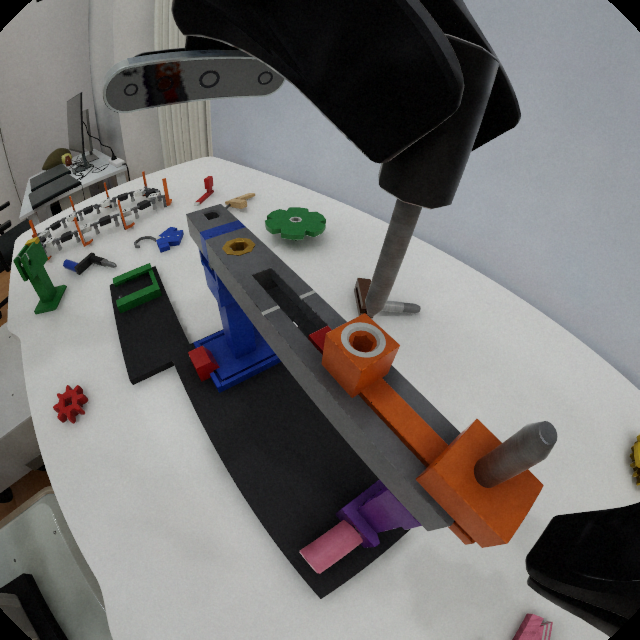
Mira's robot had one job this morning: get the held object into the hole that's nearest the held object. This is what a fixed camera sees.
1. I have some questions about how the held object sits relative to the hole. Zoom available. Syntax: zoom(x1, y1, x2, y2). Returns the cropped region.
zoom(320, 220, 480, 380)
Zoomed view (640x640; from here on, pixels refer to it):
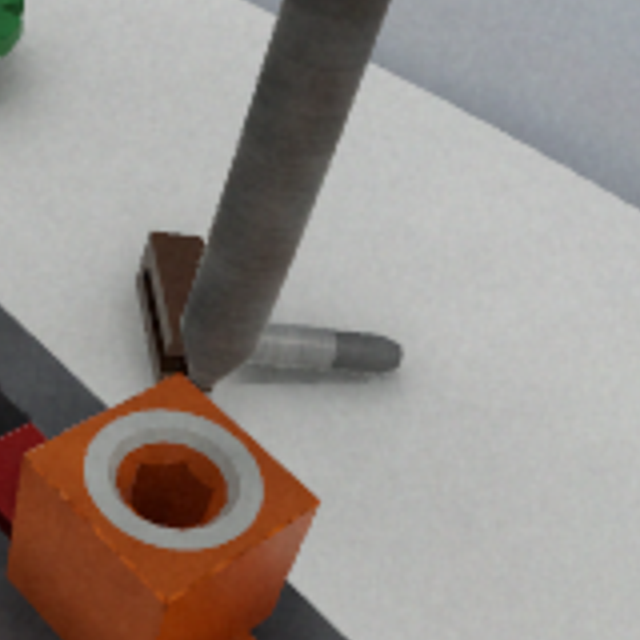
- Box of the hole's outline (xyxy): [113, 431, 233, 525]
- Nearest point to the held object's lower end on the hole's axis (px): (202, 378)
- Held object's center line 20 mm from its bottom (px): (278, 169)
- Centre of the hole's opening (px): (174, 476)
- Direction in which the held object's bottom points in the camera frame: [-0.12, 0.65, 0.75]
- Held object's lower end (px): (203, 378)
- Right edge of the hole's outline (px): (234, 493)
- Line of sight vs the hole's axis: 42.2°
